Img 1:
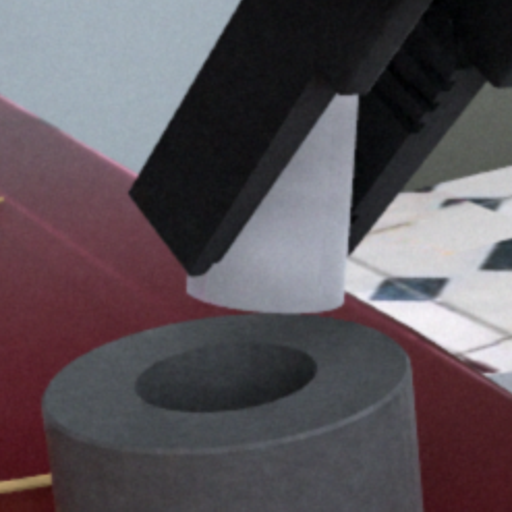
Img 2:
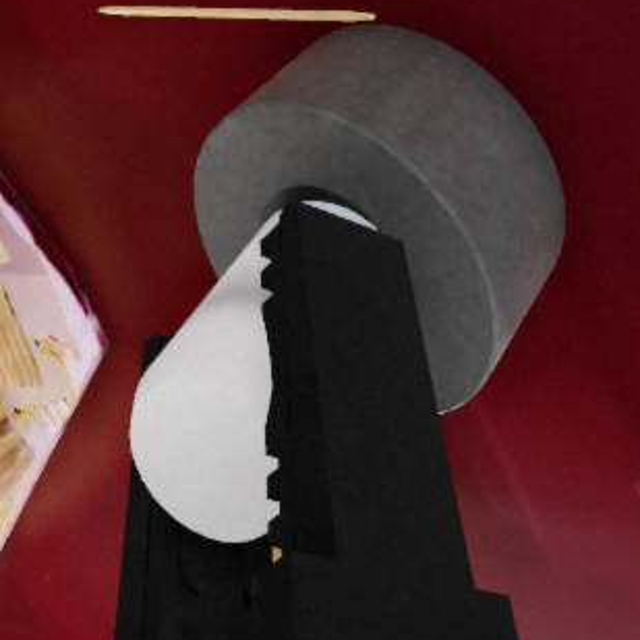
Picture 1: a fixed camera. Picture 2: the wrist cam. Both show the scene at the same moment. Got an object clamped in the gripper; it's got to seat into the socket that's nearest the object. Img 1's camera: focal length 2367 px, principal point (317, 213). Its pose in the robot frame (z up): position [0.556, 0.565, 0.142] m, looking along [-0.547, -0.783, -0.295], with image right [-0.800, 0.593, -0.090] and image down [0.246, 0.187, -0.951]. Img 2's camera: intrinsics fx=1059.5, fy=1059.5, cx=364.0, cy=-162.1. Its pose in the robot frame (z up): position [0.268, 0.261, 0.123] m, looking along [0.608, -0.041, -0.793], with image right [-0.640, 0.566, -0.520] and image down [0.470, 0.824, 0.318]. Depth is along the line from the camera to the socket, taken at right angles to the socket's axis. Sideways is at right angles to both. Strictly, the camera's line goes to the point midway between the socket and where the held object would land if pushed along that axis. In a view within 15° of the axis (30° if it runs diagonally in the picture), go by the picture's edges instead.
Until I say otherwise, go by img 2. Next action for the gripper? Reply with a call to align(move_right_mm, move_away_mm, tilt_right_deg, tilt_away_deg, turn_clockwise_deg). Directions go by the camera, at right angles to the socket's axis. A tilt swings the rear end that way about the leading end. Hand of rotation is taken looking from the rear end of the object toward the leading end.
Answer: align(-1.1, 9.3, -4, 12, 0)
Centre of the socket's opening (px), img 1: (225, 376)
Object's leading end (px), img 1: (265, 295)
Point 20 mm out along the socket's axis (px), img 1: (211, 240)
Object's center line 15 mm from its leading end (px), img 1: (273, 190)
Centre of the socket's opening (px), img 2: (331, 265)
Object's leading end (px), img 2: (329, 280)
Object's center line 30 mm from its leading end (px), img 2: (216, 447)
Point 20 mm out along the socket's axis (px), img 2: (246, 364)
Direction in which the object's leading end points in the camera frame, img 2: [0.37, -0.21, 0.91]
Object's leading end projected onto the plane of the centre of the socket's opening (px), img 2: (365, 238)
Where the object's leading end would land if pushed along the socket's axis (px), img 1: (271, 354)
